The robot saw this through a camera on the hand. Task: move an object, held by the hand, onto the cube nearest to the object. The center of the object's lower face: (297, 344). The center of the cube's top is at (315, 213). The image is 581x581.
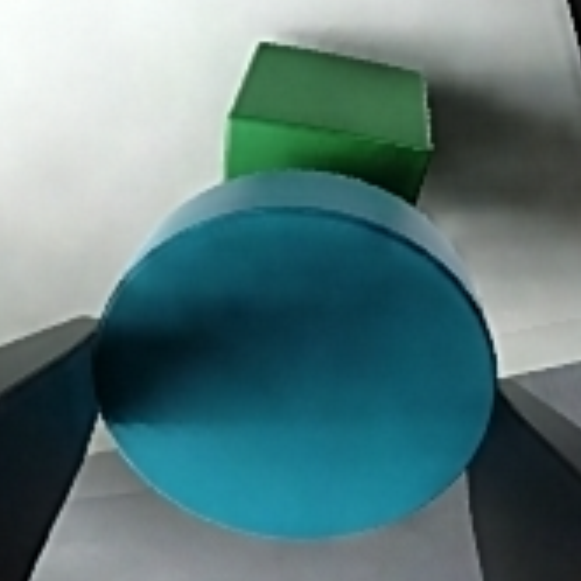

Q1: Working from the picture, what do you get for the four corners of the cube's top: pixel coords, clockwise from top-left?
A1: (224, 114), (436, 151), (389, 297), (215, 268)

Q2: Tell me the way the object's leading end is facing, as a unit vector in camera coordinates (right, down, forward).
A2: [0.05, -0.57, 0.82]

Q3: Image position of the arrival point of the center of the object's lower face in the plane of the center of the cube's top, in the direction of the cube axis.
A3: (306, 284)

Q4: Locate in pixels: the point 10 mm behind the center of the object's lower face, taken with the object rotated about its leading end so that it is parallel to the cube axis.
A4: (289, 401)

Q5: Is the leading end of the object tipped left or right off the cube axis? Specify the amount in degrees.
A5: 1° left

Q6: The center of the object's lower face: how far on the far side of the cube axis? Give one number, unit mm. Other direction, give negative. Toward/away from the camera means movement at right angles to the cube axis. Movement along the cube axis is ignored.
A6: 14.0

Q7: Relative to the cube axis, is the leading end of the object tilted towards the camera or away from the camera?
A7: away

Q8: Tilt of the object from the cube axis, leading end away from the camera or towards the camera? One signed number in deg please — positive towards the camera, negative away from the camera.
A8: -17
